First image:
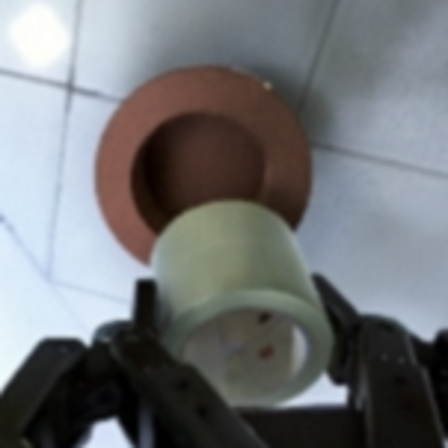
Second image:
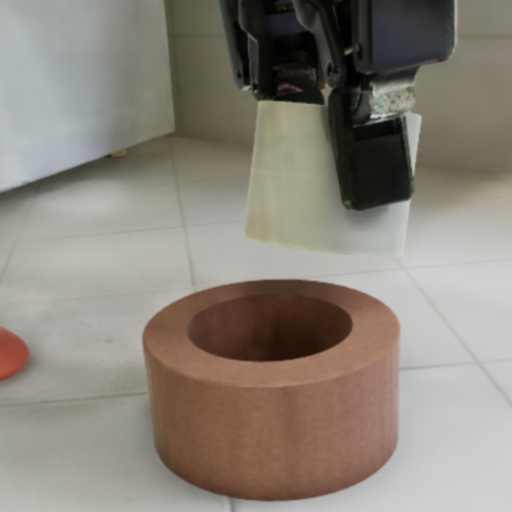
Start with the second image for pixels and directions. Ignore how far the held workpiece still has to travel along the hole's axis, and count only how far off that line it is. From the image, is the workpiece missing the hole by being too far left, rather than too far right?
No
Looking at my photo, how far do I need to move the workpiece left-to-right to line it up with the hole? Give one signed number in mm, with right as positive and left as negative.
-19.6 mm
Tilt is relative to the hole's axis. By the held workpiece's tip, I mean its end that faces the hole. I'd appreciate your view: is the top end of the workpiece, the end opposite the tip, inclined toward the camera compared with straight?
No
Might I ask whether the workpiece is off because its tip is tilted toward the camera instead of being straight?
Yes
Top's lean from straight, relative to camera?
15° away from the camera.
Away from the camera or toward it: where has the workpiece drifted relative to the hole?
Away from it
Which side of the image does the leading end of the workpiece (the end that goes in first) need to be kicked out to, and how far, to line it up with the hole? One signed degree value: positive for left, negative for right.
-9°
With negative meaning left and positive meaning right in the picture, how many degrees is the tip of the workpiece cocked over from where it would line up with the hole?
-9°
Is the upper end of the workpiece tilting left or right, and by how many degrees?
Right, 9 degrees
